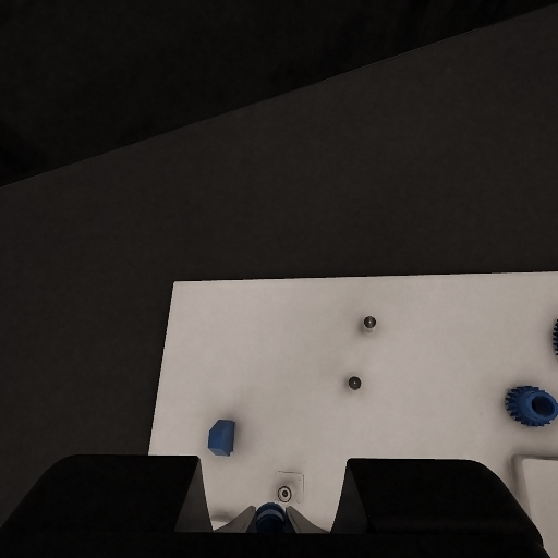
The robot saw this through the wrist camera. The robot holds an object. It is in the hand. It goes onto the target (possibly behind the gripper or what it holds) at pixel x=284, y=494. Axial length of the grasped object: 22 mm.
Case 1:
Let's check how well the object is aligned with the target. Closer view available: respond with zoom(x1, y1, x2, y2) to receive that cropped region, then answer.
zoom(230, 448, 340, 558)
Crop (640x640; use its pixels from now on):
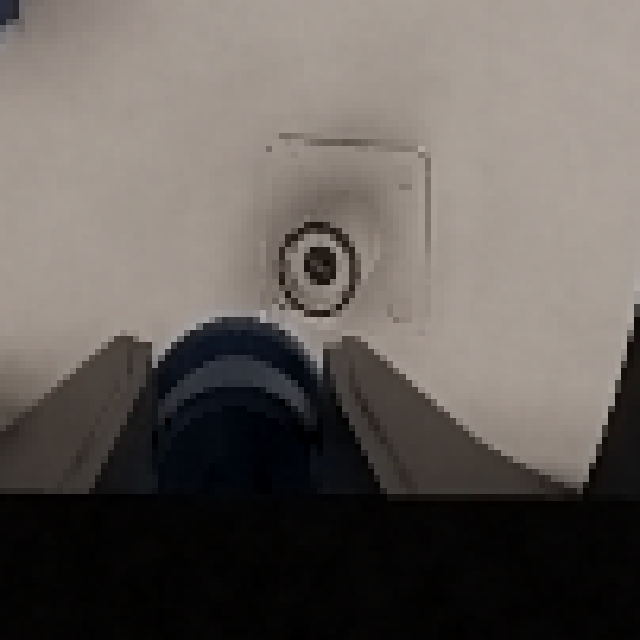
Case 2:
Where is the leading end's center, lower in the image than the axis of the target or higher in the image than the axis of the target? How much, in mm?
higher, 3.5 mm
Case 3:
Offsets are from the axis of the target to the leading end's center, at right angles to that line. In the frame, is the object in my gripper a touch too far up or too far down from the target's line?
up
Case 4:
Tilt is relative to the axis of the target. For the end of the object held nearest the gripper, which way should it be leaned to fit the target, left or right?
left
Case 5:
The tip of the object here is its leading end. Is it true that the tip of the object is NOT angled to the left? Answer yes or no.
no
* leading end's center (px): (236, 430)
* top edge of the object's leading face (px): (237, 314)
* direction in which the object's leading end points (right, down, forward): [-0.01, 0.34, 0.94]
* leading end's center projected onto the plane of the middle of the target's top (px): (378, 234)
